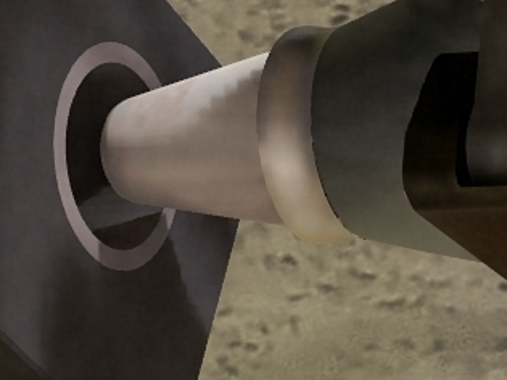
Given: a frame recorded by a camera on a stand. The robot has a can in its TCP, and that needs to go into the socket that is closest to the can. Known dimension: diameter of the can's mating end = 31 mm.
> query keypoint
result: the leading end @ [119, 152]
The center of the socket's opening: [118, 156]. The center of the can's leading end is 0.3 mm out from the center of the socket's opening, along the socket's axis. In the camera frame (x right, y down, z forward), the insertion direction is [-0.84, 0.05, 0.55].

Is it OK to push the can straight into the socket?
Yes. It's lined up and straight, so guide it straight in.

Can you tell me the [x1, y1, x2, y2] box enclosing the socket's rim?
[65, 62, 169, 250]

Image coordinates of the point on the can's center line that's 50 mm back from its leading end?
[375, 130]

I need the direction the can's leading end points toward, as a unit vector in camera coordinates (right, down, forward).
[-0.85, 0.05, 0.53]

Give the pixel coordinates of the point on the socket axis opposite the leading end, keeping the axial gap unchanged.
[120, 156]

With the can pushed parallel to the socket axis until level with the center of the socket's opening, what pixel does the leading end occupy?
[118, 152]

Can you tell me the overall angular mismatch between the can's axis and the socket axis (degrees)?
1.4°
